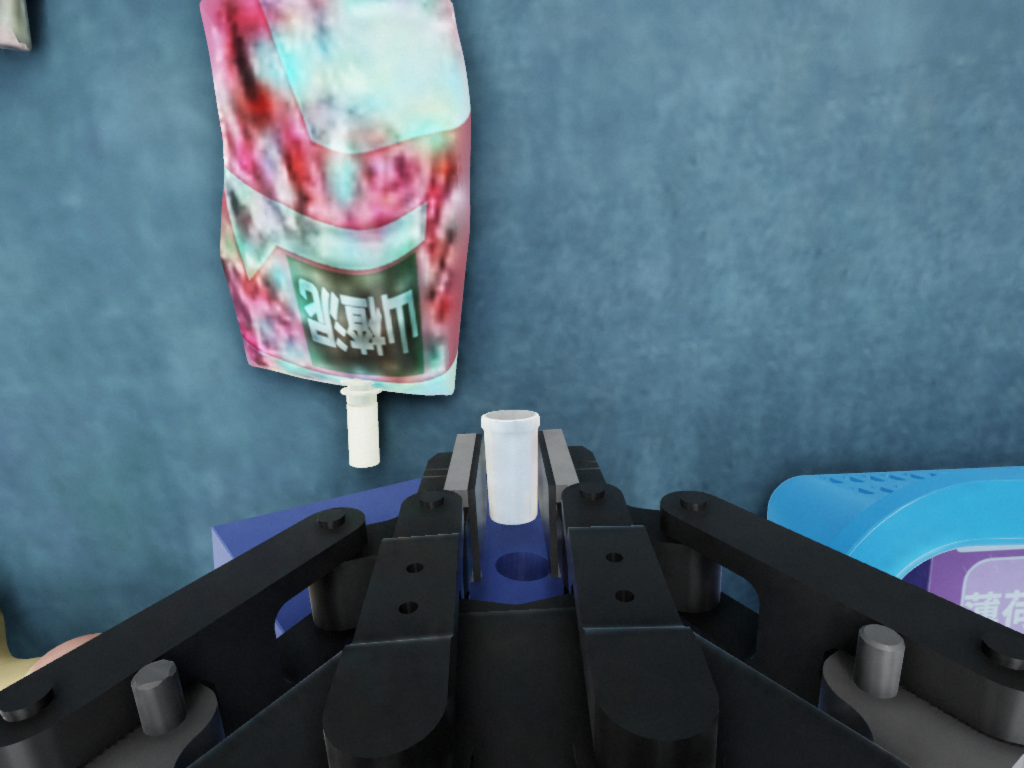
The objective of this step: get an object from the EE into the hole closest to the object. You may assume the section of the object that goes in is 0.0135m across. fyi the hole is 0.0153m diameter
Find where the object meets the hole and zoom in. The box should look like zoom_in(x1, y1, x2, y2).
zoom_in(360, 380, 670, 690)
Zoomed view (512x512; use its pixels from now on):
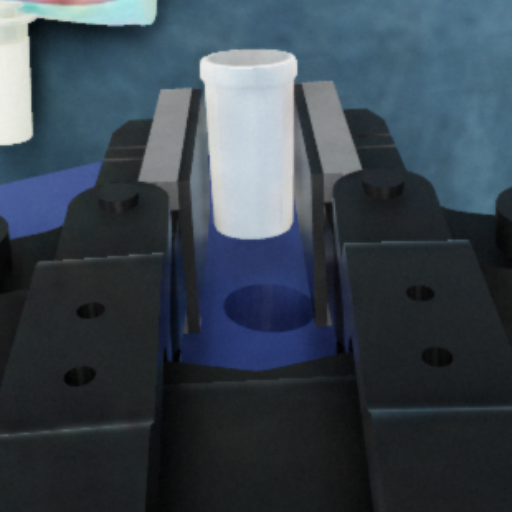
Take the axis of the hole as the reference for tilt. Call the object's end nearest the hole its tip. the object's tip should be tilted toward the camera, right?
no
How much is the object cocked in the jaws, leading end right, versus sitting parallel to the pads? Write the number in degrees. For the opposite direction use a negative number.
-1
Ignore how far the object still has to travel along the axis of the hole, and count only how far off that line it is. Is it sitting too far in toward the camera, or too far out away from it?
Too far in toward the camera
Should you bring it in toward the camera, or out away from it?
Out away from it
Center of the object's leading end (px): (253, 225)
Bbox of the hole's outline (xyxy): [223, 284, 315, 332]
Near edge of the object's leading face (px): (252, 241)
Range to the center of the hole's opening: 16.7 cm
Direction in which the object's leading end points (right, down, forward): [0.03, 0.99, 0.15]
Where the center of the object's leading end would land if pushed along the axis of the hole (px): (249, 309)
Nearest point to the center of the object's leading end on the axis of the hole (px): (273, 223)
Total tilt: 6°
